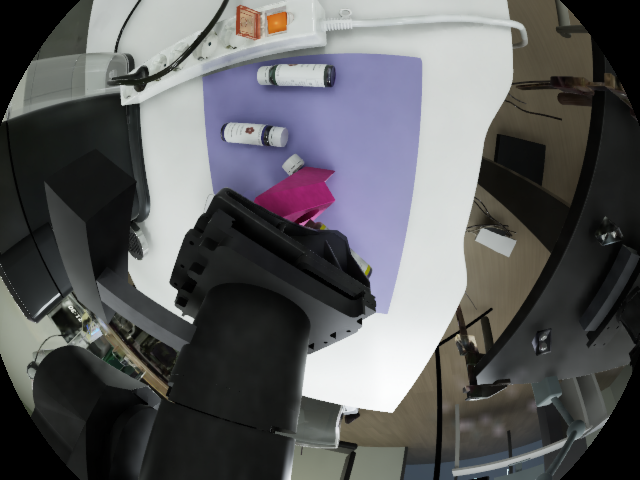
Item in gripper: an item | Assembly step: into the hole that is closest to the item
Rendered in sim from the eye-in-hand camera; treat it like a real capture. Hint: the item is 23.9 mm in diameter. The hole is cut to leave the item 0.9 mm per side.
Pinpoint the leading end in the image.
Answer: (304, 225)

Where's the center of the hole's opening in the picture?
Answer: (306, 217)

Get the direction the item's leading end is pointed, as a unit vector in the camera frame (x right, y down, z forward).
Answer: [-0.75, -0.66, -0.11]

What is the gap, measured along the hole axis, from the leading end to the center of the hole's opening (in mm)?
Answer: 6.9 mm

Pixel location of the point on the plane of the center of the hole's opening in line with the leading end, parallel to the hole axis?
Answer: (300, 218)

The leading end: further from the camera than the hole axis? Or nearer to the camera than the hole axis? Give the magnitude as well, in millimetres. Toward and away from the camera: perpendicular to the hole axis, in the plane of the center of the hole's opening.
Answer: Can't tell exactly from this view: somewhere between 10.0 mm nearer and 7.0 mm further. A closer look or another angle would help.

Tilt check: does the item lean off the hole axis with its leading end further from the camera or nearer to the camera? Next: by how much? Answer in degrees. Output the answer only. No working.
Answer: Nearer, 13°

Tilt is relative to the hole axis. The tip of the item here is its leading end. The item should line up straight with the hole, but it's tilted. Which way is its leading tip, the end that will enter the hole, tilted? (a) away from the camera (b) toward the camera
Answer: b

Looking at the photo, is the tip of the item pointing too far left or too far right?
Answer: It's pointing too far left.

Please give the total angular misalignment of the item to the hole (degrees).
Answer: 23°
